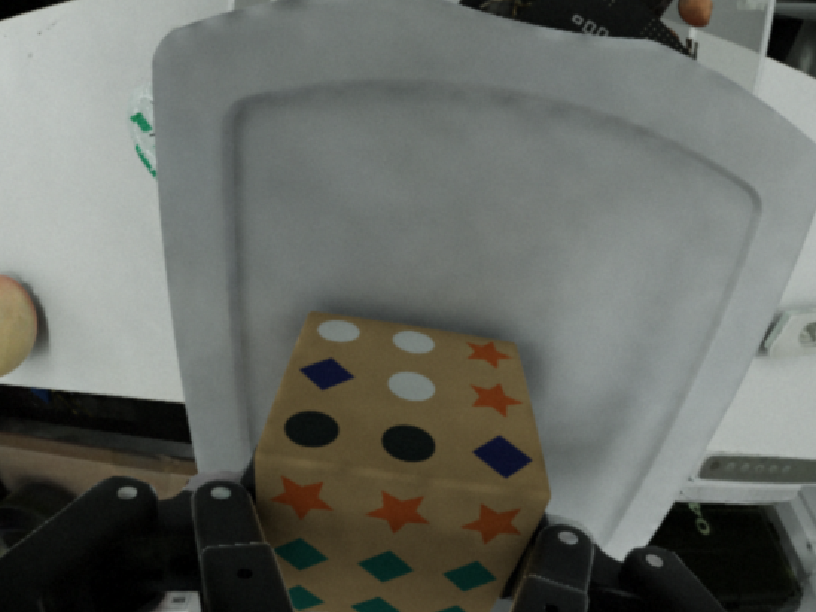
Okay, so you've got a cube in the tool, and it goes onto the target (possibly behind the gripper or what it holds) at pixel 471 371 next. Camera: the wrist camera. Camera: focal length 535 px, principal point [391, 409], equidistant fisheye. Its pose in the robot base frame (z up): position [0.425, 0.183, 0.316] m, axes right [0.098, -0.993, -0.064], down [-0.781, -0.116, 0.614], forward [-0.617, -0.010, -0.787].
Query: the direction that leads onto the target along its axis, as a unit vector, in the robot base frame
[0.00, 0.00, -1.00]
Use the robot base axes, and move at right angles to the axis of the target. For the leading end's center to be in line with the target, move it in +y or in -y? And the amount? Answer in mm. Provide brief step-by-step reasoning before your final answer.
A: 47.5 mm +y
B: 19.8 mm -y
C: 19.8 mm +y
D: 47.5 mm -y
Move right ≈ 21.7 mm, along [0.15, -0.99, 0.00]
Move away from the camera ≈ -10.9 mm, along [-0.99, -0.15, 0.00]
y: 21.7 × -0.99 + -10.9 × -0.15 = -19.8 mm
So: B
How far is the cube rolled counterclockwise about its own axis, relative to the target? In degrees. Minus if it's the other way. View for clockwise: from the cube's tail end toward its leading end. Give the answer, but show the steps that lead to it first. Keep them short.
Across its leading end, its midline runs from [303, 392] to [491, 420]
Matched to the target, that would run from [303, 396] to [492, 417]
So it's rolled about 2° clockwise
So: -2
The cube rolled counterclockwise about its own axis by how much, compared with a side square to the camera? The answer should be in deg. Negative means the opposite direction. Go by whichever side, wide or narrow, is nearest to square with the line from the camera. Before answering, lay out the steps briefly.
Across its leading end, its midline runs from [303, 392] to [491, 420]
Square to the camera, that would run from [303, 399] to [493, 414]
So it's rolled about 5° clockwise
So: -5
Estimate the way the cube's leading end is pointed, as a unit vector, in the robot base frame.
[0.00, 0.01, -1.00]
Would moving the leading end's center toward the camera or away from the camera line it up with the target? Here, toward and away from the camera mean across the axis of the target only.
toward
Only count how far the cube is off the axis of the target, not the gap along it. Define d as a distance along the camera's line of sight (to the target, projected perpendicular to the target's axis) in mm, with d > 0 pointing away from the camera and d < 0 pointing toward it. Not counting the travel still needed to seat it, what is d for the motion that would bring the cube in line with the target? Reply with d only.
-10.9
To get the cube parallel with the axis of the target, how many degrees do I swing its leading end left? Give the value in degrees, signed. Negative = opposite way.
0
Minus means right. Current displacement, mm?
21.7 mm
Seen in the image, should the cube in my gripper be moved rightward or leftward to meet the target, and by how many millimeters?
Rightward, 21.7 mm
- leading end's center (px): [398, 406]
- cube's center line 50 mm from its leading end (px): [388, 539]
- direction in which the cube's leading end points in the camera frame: [0.06, -0.62, 0.78]
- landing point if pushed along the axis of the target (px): [399, 401]
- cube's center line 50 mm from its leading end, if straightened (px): [386, 539]
